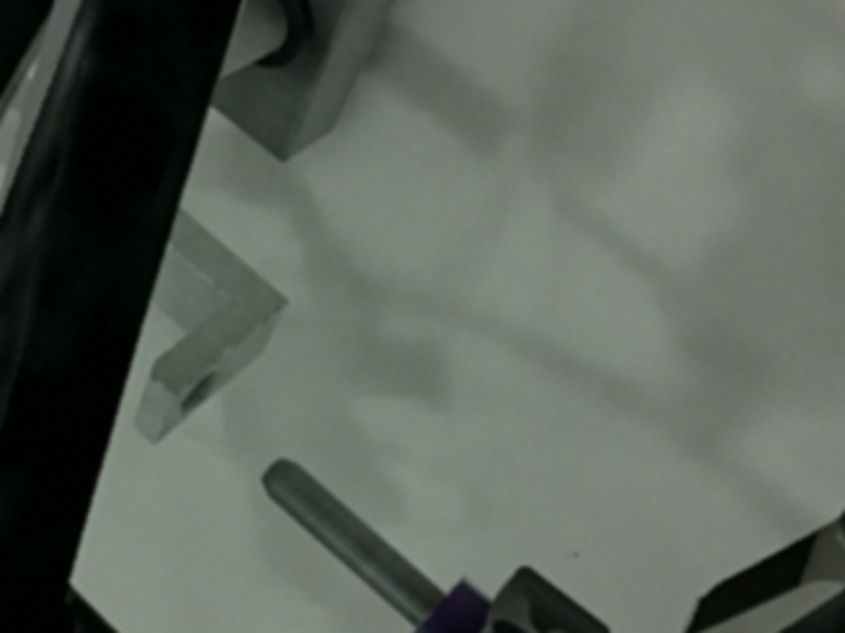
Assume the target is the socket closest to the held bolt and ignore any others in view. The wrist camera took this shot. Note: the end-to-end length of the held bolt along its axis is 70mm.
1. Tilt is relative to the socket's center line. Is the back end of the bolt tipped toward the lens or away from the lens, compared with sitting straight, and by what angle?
Toward the lens, 5.3°

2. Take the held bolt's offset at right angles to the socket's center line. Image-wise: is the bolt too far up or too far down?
Too far down
